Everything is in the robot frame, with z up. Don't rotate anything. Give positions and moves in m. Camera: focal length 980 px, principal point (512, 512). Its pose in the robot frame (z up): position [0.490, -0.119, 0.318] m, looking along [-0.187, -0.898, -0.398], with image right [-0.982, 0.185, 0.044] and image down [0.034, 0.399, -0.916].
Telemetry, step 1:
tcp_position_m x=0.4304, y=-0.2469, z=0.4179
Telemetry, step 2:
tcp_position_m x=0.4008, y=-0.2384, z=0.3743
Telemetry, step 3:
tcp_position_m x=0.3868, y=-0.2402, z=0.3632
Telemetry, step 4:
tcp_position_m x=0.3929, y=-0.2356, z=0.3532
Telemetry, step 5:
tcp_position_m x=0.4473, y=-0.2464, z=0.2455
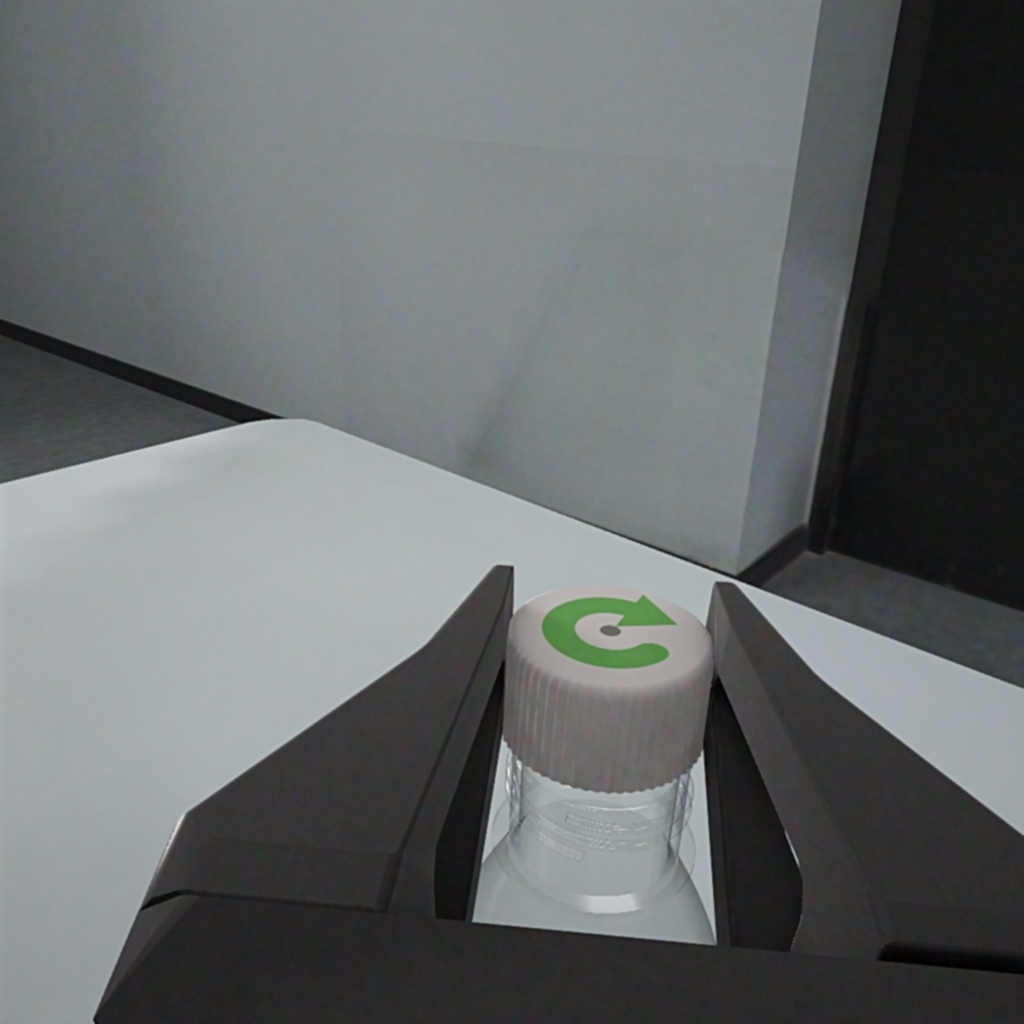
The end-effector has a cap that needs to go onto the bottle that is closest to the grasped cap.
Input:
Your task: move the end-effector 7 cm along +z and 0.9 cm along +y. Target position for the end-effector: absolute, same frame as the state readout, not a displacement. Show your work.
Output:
Now at x=0.4473, y=-0.2464, z=0.2455
Move by x=0.0000, y=0.0090, z=0.0700
x: 0.4473 + 0.0000 = 0.4473
y: -0.2464 + 0.0090 = -0.2374
z: 0.2455 + 0.0700 = 0.3155
=> x=0.4473, y=-0.2374, z=0.3155
